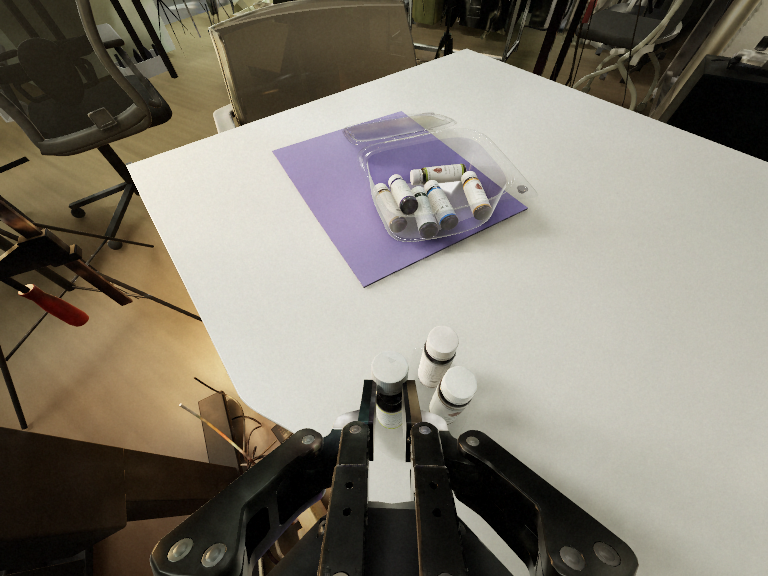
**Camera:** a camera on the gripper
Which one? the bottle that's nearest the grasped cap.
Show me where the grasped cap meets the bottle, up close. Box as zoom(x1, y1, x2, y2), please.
zoom(340, 330, 440, 430)
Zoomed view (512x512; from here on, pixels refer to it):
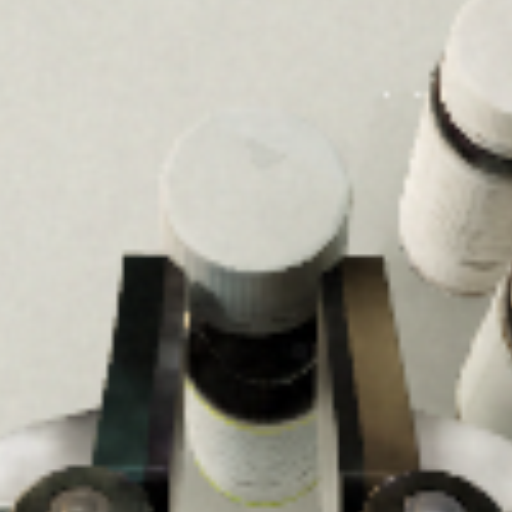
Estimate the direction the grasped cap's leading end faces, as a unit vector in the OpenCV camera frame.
[-0.01, 0.72, 0.69]
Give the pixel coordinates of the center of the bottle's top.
x=265, y=309
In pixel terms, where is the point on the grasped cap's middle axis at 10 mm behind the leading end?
x=254, y=201
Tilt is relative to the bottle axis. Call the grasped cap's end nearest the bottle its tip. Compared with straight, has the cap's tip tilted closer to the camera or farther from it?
Closer to the camera.
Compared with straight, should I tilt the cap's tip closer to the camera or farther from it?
Farther from the camera.
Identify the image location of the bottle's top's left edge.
x=202, y=308
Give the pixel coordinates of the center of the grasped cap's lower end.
x=252, y=247
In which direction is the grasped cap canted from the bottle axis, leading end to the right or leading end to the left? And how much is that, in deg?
1.1° left
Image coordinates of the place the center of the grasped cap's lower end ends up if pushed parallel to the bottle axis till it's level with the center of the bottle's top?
x=252, y=303
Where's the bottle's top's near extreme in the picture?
x=264, y=376
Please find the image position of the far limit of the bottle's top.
x=266, y=246
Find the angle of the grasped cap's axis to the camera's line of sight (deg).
29.2
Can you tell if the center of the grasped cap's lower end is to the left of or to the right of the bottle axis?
left
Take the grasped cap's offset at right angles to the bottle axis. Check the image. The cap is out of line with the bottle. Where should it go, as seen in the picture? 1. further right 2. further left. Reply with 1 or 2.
1
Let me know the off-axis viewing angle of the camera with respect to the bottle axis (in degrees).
15.7
